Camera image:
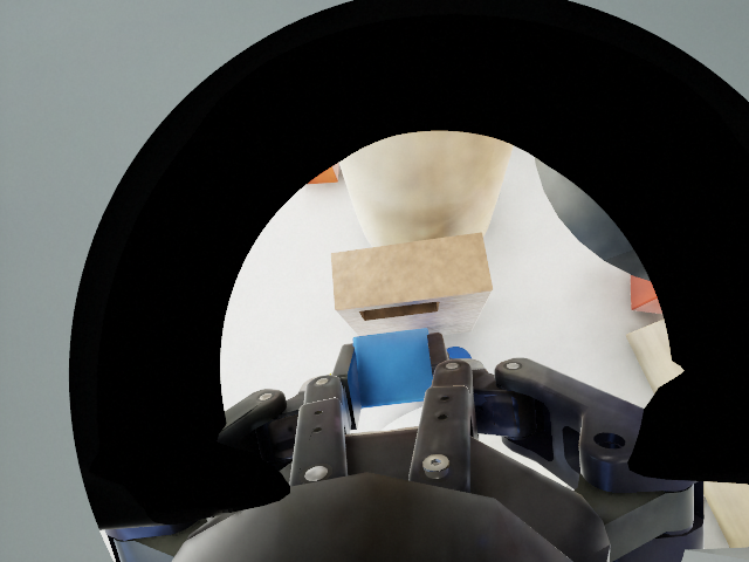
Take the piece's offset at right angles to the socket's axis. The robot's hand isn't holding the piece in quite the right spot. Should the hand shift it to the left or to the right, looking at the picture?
It should shift it to the right.

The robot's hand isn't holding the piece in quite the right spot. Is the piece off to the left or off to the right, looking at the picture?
It's off to the left.

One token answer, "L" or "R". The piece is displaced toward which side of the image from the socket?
L

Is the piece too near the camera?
Yes

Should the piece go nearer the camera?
No
